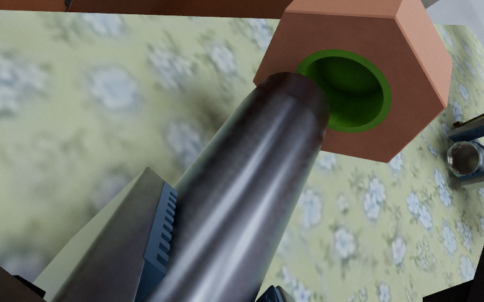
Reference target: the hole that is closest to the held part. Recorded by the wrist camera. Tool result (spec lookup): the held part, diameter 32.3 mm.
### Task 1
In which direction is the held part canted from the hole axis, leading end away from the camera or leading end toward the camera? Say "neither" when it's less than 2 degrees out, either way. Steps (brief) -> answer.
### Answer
If it were straight, the held part would be seen about 44° from end-on
It's seen about 39° from end-on
Its back end leans 44 - 39 = 5° toward the camera, so its leading end points away from the camera
Answer: away
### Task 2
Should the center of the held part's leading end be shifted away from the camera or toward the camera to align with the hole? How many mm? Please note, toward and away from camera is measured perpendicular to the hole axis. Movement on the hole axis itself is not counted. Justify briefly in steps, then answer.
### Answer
Leading end at (294,103), hole at (340,93)
Gap along the axis ≈ 20.6 mm
Pushed straight in, it lands at (311,75)
Its miss has a component of 2.8 px toward the camera
Scale that way ≈ 1.84 px/mm
Offset = 2.8 / 1.84 = 1.5 mm
Answer: 1.5 mm away
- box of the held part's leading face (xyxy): [259, 70, 331, 134]
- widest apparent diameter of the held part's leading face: 76 px
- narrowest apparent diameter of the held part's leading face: 59 px
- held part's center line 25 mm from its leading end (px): (269,143)
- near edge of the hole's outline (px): (358,62)
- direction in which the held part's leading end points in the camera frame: [0.34, -0.54, 0.77]
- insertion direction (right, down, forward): [0.37, -0.59, 0.72]
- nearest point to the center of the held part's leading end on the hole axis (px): (325,124)
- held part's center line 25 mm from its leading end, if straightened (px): (267,147)
